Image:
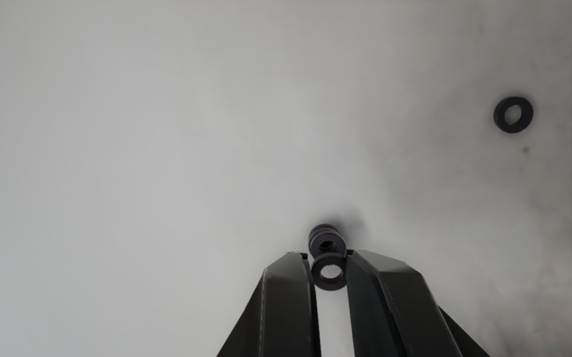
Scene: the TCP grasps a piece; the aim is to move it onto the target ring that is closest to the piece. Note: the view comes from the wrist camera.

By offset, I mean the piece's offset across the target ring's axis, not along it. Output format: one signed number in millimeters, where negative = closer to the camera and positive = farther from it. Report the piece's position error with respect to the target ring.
-2.5

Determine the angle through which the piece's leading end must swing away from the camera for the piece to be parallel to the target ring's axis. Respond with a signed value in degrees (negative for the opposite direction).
5

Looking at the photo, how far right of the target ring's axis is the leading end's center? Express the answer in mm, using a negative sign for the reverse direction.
-0.3
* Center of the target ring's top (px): (328, 249)
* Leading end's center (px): (330, 269)
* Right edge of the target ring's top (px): (346, 247)
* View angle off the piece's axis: 33°
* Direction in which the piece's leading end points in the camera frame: [0.01, -0.37, 0.93]
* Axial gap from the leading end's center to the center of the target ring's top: 15.5 mm
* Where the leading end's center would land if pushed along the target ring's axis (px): (325, 241)
